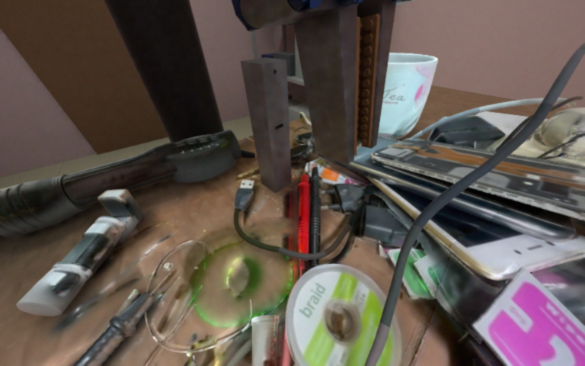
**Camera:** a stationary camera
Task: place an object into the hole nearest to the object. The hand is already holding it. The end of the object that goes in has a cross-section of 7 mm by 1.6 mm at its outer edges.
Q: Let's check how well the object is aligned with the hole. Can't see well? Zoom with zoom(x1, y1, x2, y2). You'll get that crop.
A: zoom(240, 80, 340, 180)
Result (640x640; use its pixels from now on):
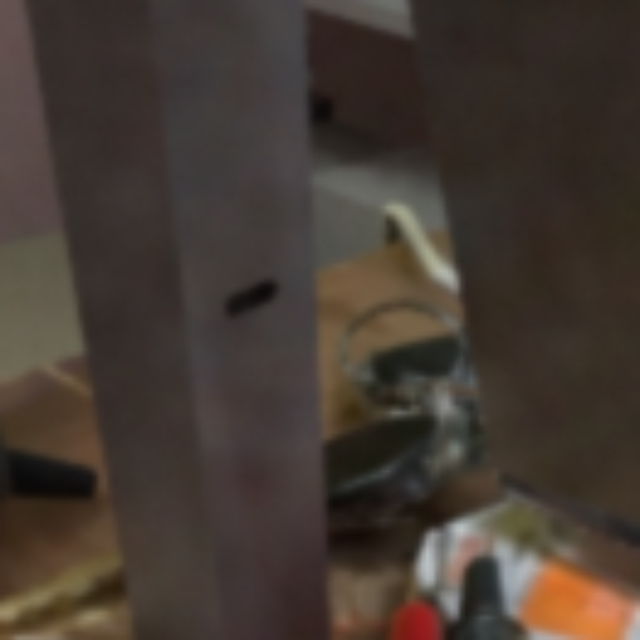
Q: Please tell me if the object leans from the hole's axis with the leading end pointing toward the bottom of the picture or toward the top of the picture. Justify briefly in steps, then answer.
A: Leading end at (465, 376)
10 mm back along its center line: (546, 386)
If it were straight, that would be at (547, 409)
The difference has a component of 20.9 px toward the top of the picture
At about 11.21 px/mm, that's 20.9 / 11.21 = 1.9 mm
Its back end leans asin(1.9 / 10) = 11° that way, so its leading end points toward the bottom of the picture
=> down
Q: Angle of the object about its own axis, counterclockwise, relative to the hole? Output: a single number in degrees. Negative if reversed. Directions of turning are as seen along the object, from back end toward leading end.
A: 9
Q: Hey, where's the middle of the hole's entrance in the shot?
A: (252, 298)
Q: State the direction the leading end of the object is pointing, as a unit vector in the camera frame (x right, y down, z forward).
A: [-0.67, -0.25, 0.70]
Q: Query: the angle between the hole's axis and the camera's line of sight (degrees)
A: 45
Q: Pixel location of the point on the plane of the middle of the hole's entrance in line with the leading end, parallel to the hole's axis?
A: (237, 285)
